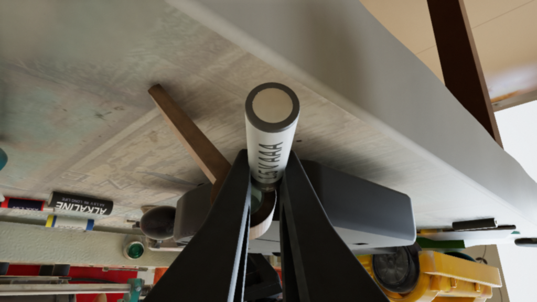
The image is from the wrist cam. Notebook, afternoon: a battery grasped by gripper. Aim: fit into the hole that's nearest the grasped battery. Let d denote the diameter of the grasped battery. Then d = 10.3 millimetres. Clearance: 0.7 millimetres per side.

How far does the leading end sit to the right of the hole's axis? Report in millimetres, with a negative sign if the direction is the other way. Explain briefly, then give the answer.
Leading end at [266, 177], hole at [243, 195]
Gap along the axis ≈ 6.3 mm
Pushed straight in, it lands at [265, 183]
Its miss has a component of 22.0 px to the right
Scale that way ≈ 3.08 px/mm
Offset = 22.0 / 3.08 = 7.1 mm
So: 7.1

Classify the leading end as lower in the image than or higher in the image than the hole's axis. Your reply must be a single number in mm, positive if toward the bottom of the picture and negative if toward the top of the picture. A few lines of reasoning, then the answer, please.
Leading end at [266, 177], hole at [243, 195]
Gap along the axis ≈ 6.3 mm
Pushed straight in, it lands at [265, 183]
Its miss has a component of 12.3 px toward the top of the picture
Scale that way ≈ 3.0 px/mm
Offset = 12.3 / 3.0 = 4.1 mm
So: -4.1

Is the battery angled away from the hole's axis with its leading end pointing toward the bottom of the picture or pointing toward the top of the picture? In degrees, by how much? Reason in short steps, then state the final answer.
Leading end at [266, 177]
30 mm back along its center line: [269, 137]
If it were straight, that would be at [268, 138]
The difference has a component of 1.6 px toward the top of the picture
At about 4.1 px/mm, that's 1.6 / 4.1 = 0.4 mm
Its tail end leans asin(0.4 / 30) = 1° that way, so its leading end points toward the bottom of the picture
So: down, 1°

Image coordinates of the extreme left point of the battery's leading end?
[249, 177]

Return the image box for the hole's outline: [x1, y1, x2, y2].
[225, 178, 261, 213]

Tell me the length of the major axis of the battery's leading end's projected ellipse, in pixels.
32 px

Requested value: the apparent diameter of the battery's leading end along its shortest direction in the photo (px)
31 px

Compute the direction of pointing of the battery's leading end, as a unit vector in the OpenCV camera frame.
[-0.03, 0.38, 0.92]
